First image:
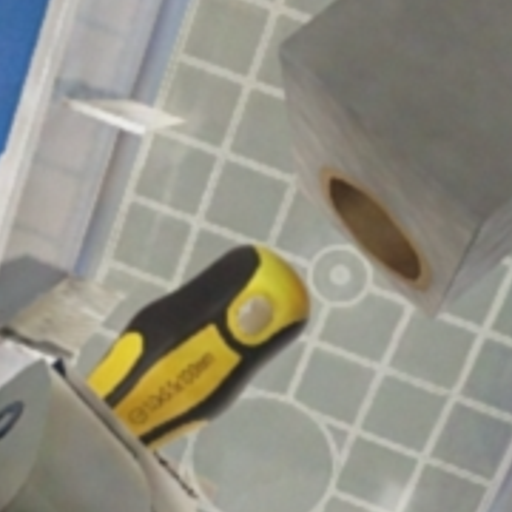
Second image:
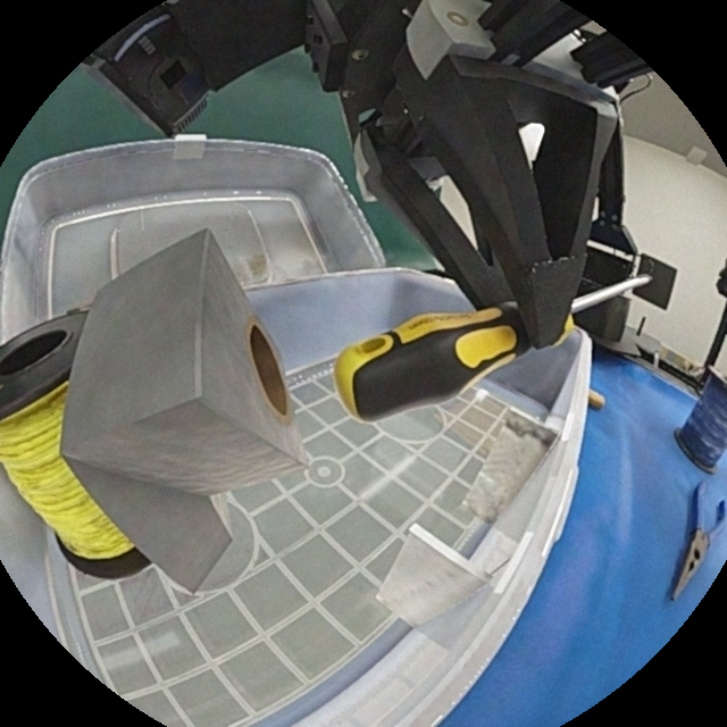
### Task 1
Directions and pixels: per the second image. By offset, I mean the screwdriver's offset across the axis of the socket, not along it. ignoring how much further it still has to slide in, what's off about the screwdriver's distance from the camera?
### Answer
it's too far
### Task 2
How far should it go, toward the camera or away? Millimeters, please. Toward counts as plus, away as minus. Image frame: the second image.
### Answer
+6.3 mm
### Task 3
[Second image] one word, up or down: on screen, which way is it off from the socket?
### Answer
down
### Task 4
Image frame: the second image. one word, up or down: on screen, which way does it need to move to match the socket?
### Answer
up
